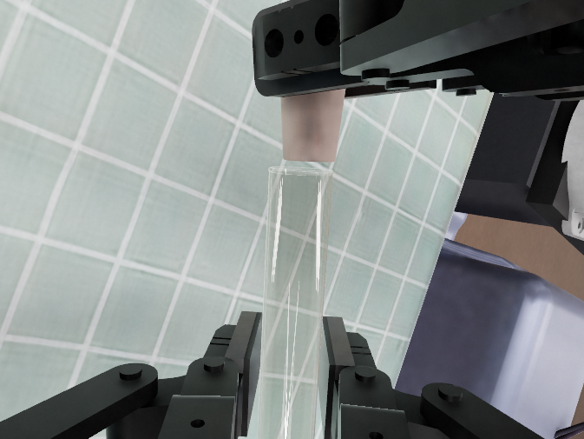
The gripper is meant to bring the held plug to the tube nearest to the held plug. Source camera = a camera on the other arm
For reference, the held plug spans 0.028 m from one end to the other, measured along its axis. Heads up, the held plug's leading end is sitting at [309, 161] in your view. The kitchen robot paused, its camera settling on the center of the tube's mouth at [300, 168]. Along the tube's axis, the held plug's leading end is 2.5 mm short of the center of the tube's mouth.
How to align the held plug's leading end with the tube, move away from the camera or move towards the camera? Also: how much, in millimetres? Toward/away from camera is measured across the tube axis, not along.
Can't tell exactly from this view: somewhere between 5 mm towards and 18 mm away. A closer look or another angle would help.
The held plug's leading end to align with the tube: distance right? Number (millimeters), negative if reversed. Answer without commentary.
-2
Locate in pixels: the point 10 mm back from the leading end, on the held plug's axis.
[310, 126]
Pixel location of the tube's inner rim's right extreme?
[329, 170]
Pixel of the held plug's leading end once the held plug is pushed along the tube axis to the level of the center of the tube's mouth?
[308, 169]
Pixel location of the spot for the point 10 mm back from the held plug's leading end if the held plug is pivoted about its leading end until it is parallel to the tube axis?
[311, 126]
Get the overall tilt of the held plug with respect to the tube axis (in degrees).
1
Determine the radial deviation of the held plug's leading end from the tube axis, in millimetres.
3
